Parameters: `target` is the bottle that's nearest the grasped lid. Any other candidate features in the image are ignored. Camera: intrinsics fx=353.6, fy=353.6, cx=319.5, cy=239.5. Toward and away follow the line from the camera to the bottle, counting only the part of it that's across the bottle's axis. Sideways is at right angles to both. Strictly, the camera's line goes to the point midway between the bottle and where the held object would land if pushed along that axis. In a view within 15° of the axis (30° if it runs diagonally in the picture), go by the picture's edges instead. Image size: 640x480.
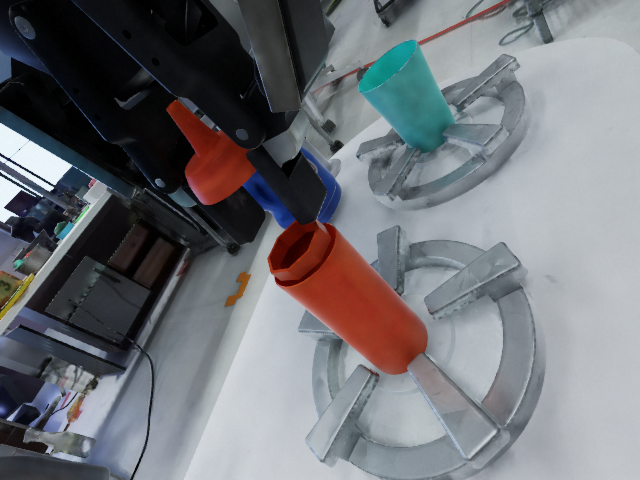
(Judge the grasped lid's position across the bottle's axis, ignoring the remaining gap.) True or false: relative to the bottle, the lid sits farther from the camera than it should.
True

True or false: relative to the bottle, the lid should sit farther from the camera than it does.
False

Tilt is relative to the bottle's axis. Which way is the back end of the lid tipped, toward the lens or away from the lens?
Toward the lens

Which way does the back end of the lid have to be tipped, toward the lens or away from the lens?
Away from the lens

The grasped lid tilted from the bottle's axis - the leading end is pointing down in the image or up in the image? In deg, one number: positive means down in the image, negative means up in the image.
3.6
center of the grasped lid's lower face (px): (234, 172)
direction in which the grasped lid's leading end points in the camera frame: [0.58, 0.58, 0.57]
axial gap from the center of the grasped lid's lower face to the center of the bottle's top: 33.3 mm
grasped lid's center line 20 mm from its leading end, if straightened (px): (192, 136)
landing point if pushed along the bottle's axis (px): (292, 221)
